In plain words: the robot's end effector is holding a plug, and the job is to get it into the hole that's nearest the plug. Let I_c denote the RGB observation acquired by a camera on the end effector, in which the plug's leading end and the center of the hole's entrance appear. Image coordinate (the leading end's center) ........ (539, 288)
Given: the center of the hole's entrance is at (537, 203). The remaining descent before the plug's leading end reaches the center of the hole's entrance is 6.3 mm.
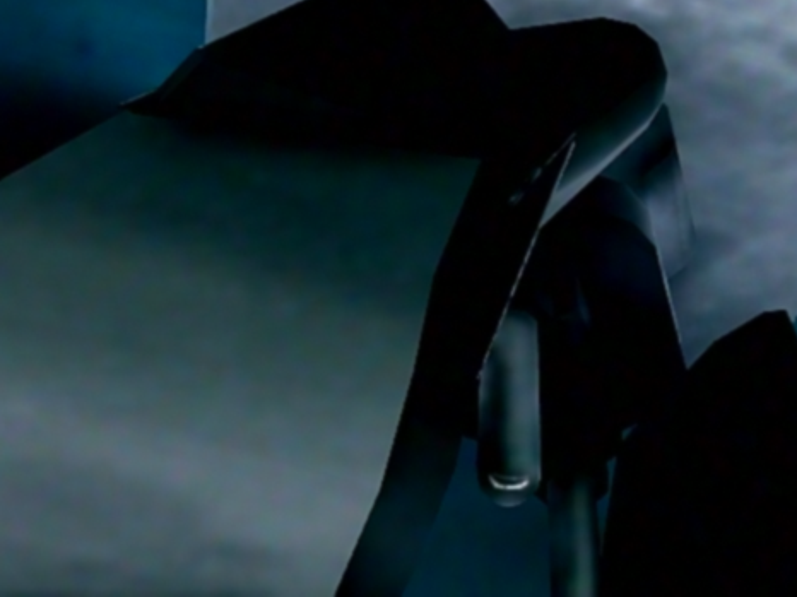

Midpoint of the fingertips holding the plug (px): (546, 287)
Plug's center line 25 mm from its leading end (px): (546, 542)
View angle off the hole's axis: 44°
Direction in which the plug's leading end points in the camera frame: [-0.03, -0.53, 0.85]
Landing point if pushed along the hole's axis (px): (539, 238)

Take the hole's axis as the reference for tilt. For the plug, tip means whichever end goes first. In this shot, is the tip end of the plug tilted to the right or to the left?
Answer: It's tilted to the left.

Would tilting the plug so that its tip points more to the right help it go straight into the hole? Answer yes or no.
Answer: yes

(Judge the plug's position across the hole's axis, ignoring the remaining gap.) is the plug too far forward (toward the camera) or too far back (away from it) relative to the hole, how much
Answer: too far back, 5 mm

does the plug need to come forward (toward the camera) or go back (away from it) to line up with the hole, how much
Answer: forward, 5 mm

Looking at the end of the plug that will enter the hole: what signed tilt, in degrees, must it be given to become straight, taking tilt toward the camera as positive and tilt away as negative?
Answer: 7°
